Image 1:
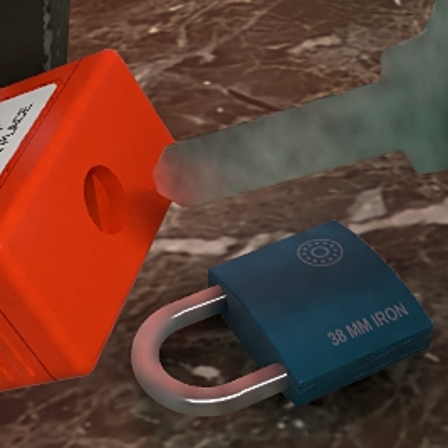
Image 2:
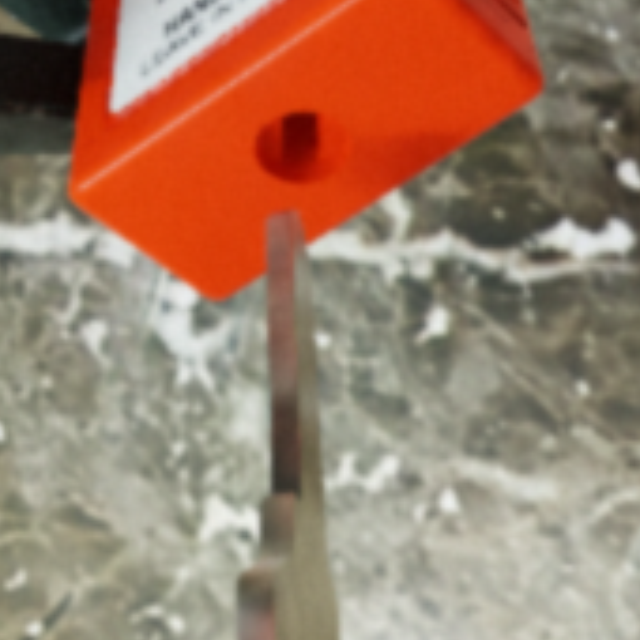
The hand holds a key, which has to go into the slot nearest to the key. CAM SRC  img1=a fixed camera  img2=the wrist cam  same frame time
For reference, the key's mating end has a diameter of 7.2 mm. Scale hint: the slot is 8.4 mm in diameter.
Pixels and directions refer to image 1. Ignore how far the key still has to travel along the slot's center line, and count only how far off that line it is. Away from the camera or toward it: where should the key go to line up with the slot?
Away from it
